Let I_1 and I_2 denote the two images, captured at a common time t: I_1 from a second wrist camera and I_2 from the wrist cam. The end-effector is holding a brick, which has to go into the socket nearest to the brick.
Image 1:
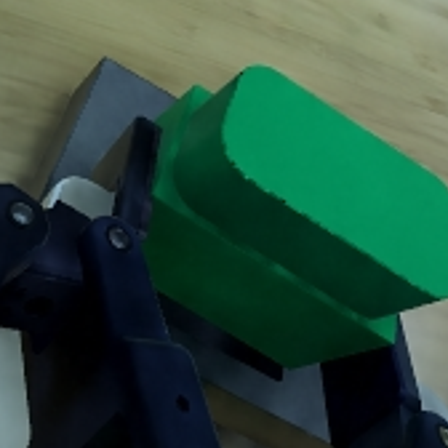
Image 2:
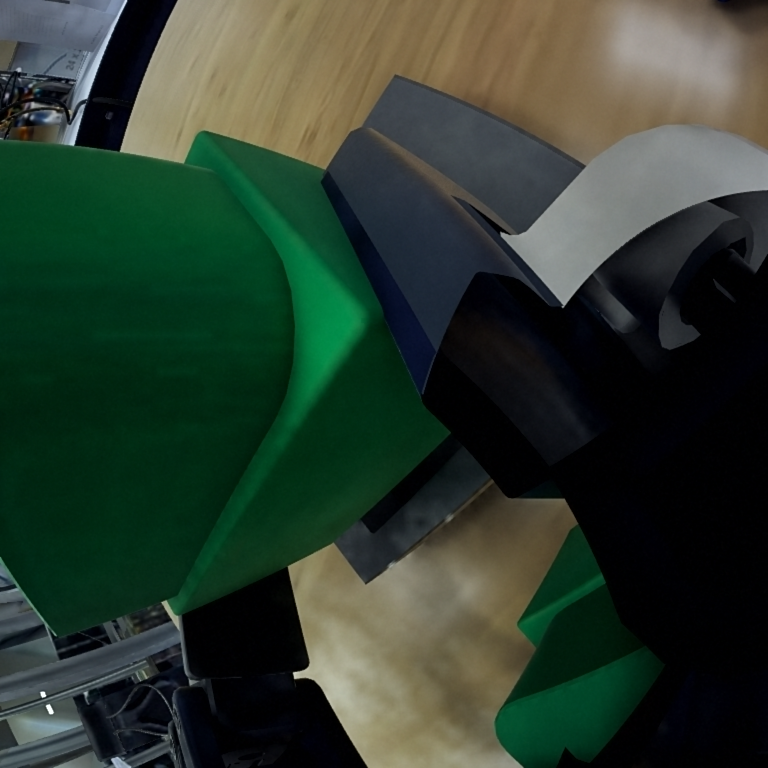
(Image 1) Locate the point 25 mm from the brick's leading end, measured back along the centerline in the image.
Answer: (259, 224)
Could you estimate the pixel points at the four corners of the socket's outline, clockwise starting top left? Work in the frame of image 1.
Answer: (112, 160), (298, 263), (281, 383), (69, 272)
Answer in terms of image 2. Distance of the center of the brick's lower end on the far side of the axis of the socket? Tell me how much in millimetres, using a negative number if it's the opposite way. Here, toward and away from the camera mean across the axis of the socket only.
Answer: 2.1
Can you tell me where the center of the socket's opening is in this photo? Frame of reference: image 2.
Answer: (403, 386)
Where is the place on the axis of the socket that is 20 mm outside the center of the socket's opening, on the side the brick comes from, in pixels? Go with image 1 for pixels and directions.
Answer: (232, 247)
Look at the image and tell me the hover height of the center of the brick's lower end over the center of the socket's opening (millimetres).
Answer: 10.2
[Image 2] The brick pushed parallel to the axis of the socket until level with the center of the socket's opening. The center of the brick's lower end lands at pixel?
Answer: (395, 392)
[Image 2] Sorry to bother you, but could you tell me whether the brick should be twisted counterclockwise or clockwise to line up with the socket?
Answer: Counterclockwise
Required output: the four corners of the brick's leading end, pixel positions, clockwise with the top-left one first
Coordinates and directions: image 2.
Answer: (409, 203), (549, 331), (329, 545), (260, 435)
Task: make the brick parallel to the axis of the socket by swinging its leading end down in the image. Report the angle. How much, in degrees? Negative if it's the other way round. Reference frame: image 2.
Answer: 0
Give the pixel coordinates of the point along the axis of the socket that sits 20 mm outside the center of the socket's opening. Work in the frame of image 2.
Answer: (331, 400)
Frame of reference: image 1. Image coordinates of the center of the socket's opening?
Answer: (194, 267)
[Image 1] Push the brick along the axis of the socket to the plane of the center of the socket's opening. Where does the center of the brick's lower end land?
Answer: (187, 261)
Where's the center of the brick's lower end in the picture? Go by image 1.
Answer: (206, 251)
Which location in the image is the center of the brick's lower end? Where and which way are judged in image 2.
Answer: (362, 399)
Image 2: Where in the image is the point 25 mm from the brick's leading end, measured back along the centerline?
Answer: (243, 422)
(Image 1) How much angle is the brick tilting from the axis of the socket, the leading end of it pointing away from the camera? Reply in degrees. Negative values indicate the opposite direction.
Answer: 0
